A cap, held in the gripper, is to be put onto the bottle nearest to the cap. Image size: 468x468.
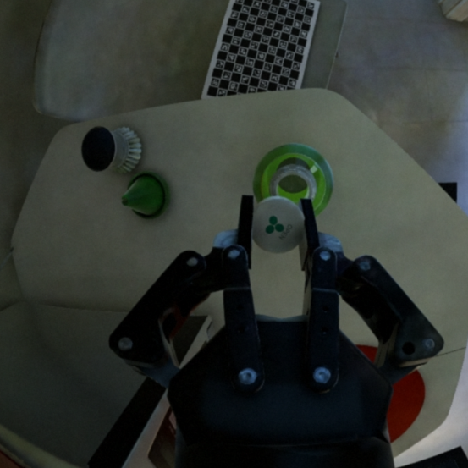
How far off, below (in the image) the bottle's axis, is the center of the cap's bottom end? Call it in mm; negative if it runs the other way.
+16
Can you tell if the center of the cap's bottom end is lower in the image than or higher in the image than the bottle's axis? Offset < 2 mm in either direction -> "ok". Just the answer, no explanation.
Lower
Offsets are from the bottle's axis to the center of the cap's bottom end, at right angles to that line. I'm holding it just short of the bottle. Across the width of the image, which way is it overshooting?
To the left.
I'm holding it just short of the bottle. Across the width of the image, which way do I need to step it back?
To the right.
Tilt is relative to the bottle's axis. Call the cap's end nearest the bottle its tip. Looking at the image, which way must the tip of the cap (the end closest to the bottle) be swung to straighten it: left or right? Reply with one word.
right
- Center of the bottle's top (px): (292, 191)
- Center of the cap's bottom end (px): (276, 221)
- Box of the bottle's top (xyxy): [272, 171, 312, 211]
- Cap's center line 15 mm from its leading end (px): (277, 226)
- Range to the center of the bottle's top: 17.9 cm
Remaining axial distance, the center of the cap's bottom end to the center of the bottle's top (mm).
Can't tell exactly when looking along the axis: roughly 4 to 23 mm. A side view would settle it.
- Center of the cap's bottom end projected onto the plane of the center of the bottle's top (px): (277, 217)
